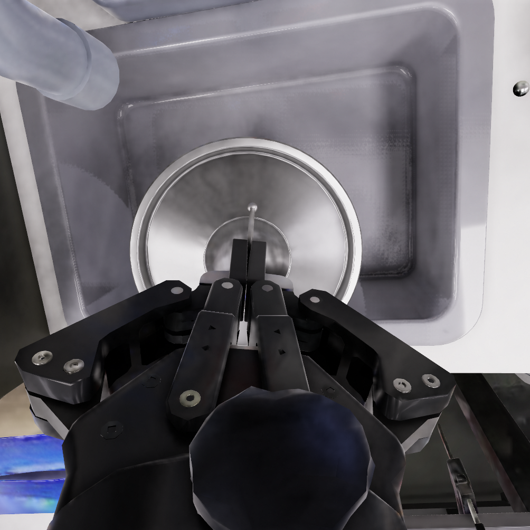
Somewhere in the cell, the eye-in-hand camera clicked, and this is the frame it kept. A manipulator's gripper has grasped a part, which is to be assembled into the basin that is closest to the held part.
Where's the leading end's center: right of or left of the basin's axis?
right
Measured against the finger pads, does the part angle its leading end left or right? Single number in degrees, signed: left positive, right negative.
0.7
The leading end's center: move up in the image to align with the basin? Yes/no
yes
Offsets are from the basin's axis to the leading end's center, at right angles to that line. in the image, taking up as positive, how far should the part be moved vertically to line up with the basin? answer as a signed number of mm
+32.2 mm
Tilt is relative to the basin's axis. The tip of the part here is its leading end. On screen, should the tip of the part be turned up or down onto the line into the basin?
down
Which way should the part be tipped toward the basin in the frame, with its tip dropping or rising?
dropping
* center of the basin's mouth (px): [241, 192]
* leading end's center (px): [247, 255]
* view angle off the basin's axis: 13.3°
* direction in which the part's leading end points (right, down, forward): [-0.04, -0.29, 0.96]
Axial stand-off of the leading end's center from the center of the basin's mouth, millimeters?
Unclear from nearly end-on: roughly 12 to 35 mm. A look from the side would help.
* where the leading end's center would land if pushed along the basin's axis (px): [253, 249]
